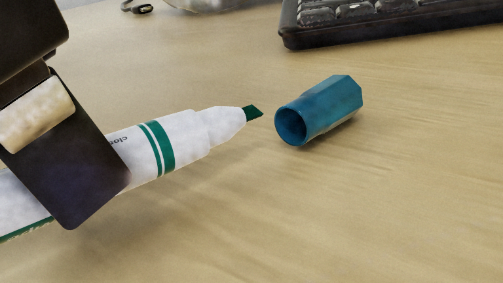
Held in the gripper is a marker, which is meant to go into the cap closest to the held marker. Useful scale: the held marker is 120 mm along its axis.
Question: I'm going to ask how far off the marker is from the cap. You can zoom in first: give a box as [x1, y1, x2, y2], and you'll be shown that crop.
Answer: [160, 20, 340, 200]
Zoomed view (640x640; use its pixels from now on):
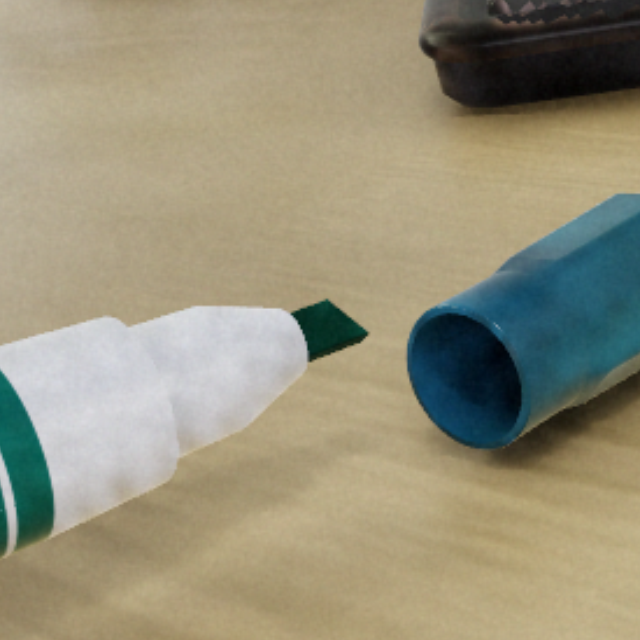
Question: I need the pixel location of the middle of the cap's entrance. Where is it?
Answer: (465, 378)
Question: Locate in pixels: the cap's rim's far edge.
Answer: (422, 401)
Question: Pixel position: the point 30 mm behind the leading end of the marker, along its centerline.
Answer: (82, 430)
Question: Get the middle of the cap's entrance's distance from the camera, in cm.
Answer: 16.6 cm
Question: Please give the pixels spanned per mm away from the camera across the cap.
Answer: 7.6
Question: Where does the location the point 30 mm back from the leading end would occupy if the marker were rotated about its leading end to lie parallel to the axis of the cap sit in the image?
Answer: (128, 447)
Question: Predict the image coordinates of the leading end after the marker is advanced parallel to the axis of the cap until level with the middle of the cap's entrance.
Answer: (375, 316)
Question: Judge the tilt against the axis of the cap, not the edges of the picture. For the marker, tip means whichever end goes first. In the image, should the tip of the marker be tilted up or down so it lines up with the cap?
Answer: up
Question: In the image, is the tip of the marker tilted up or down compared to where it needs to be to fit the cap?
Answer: down
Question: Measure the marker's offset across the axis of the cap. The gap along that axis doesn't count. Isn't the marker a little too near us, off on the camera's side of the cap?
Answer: No
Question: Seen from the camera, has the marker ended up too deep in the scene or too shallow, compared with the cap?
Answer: Too deep
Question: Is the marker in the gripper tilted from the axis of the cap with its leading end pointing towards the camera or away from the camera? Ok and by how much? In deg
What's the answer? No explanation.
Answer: Towards, 12°
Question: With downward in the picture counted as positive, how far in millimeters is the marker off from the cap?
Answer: -9 mm
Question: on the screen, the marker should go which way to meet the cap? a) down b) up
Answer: a
